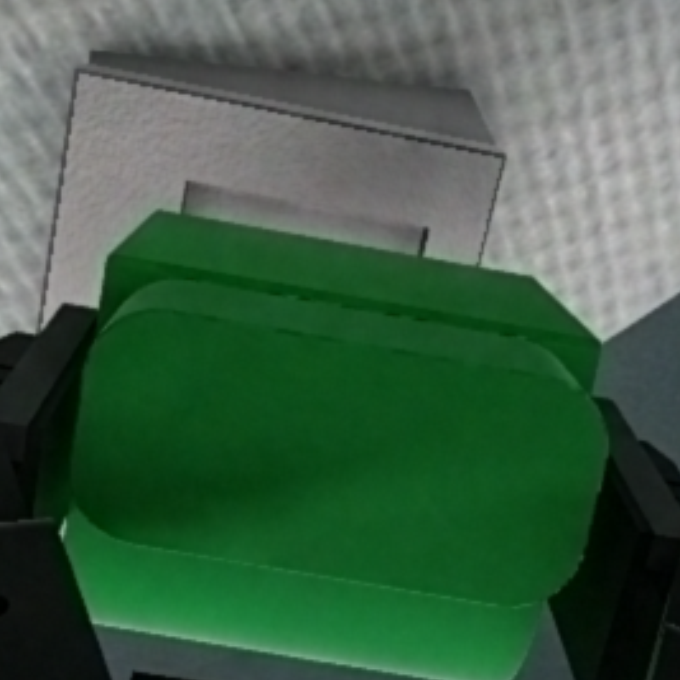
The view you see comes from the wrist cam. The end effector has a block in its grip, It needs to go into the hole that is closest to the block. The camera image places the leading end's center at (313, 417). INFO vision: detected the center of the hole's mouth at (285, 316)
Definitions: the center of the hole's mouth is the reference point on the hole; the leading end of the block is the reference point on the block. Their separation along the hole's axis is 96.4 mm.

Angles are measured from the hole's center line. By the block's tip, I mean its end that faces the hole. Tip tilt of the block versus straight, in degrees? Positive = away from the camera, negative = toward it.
+4°

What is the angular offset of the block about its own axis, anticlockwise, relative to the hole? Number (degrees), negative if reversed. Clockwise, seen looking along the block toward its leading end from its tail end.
1

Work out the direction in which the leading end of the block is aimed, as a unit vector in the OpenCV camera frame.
[-0.01, -0.15, 0.99]

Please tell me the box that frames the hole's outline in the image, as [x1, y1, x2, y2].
[147, 180, 429, 444]

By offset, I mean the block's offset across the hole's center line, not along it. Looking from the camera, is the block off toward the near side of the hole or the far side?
Near side

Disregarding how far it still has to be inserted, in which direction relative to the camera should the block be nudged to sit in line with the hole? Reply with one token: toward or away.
away

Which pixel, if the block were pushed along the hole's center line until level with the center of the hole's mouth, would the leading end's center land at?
(315, 261)

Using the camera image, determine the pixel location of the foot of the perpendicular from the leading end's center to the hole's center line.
(266, 500)
